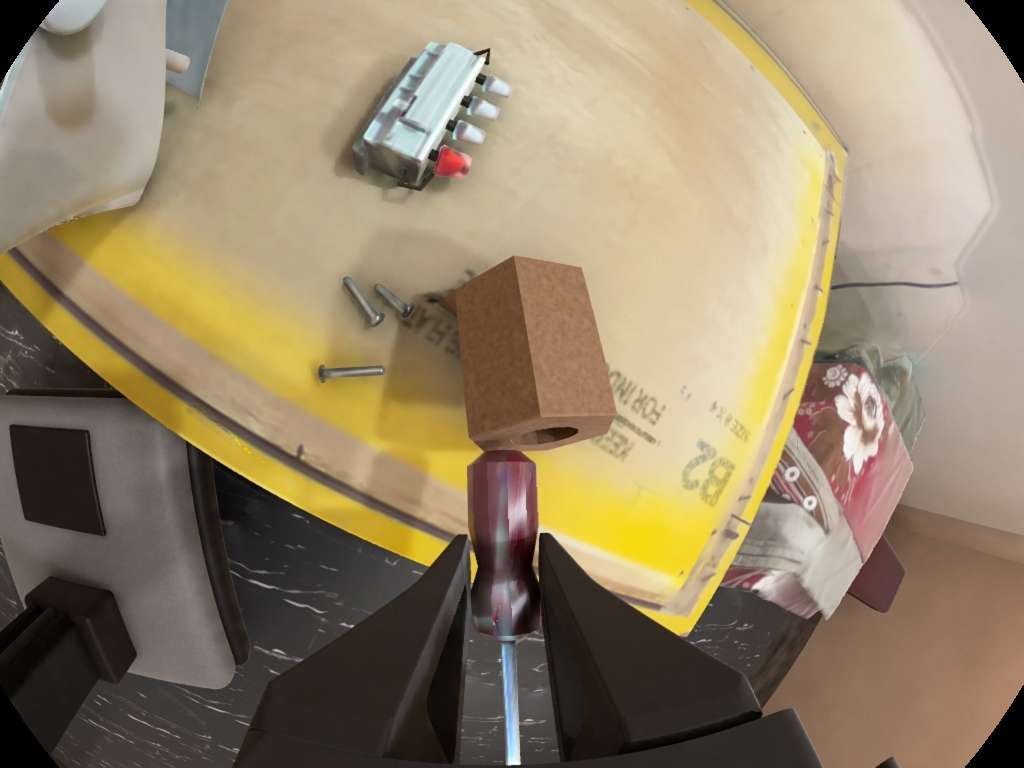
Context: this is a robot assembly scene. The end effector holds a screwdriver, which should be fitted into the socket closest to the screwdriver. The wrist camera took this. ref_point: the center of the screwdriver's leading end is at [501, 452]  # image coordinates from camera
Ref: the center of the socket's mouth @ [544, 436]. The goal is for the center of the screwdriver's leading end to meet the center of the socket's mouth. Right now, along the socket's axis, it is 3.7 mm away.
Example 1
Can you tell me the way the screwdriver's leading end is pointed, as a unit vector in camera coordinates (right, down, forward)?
[-0.03, -0.95, 0.31]
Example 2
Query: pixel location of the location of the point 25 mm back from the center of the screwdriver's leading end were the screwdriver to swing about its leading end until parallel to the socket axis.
[512, 535]
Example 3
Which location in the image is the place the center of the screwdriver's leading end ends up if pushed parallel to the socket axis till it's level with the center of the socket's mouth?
[500, 440]
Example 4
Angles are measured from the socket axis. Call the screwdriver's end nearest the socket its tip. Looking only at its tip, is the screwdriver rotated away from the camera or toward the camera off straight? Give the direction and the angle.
Toward the camera, 2°
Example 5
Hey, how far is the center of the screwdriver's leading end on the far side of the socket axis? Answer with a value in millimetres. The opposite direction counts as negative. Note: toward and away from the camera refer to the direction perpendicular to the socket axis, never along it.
-3.3
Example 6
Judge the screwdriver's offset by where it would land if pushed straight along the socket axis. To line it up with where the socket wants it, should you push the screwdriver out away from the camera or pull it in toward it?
Push out
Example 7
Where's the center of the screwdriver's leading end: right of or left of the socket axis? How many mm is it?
13.7 mm left
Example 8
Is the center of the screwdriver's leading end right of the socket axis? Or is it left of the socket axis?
left
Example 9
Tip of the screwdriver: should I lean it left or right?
Left.
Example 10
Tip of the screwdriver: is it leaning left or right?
Right.
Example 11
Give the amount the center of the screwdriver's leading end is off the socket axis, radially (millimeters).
14.1
